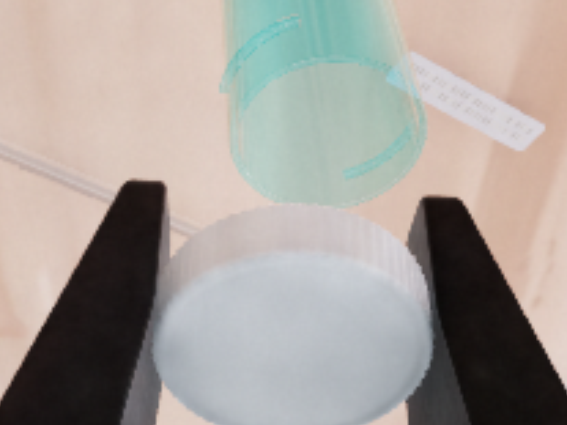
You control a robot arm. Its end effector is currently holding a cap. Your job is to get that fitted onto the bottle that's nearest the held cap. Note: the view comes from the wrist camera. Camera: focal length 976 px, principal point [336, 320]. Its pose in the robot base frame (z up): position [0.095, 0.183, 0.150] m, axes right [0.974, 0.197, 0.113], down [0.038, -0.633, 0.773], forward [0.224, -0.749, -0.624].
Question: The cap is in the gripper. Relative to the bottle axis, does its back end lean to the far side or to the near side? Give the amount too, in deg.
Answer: Near side, 5 deg

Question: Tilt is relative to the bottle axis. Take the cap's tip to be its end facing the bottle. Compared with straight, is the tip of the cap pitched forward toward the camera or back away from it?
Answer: The tip is pitched back away from the camera.

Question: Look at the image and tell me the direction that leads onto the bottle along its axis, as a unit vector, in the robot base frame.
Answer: [0.00, 0.00, -1.00]

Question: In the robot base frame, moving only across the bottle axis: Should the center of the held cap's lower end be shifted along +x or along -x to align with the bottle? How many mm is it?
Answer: +x, 6 mm

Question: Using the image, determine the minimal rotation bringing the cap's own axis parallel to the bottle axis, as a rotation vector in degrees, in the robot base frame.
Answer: [4, 5, 0]

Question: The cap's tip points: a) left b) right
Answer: b

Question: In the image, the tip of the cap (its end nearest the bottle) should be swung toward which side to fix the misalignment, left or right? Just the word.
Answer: left

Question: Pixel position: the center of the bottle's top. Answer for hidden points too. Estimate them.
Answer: [329, 139]

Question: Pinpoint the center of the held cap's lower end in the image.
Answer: [292, 306]

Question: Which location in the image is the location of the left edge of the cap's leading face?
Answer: [159, 319]

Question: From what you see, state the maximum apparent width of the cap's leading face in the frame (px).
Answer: 272 px

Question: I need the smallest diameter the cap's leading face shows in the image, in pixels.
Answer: 192 px

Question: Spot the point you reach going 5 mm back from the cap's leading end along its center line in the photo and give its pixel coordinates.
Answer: [293, 344]

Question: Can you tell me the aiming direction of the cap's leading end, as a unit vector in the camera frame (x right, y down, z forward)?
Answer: [-0.05, -0.72, 0.69]

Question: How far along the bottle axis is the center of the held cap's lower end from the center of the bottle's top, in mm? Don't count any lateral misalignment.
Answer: 25 mm

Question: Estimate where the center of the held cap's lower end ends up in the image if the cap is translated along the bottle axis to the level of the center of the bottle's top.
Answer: [274, 140]
